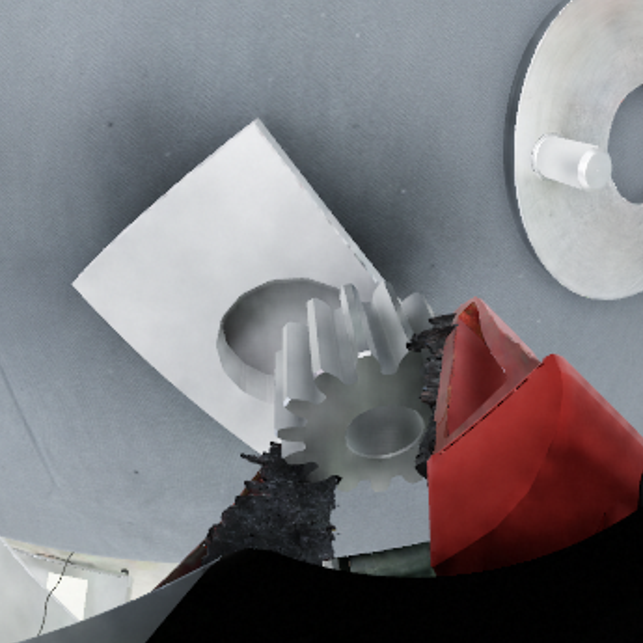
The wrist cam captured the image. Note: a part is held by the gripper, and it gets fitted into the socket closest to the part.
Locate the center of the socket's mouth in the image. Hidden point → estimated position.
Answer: (293, 347)

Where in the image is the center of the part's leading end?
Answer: (364, 357)

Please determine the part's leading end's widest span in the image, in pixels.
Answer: 173 px

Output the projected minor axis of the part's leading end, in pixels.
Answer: 134 px

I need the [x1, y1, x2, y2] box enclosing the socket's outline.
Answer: [217, 278, 369, 405]

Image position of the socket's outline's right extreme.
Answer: (369, 330)

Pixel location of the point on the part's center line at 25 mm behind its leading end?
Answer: (384, 433)

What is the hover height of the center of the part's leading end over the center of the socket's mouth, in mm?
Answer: 19.1 mm

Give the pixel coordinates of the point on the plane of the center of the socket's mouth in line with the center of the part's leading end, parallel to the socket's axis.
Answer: (350, 319)

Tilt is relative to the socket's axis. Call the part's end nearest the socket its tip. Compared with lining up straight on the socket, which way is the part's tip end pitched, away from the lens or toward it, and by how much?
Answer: Toward the lens, 3°

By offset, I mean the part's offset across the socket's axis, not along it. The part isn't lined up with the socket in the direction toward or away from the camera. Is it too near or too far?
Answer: Too near

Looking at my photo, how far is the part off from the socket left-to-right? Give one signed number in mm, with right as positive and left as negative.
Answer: +17.2 mm

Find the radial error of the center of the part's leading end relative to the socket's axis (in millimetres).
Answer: 18.0 mm
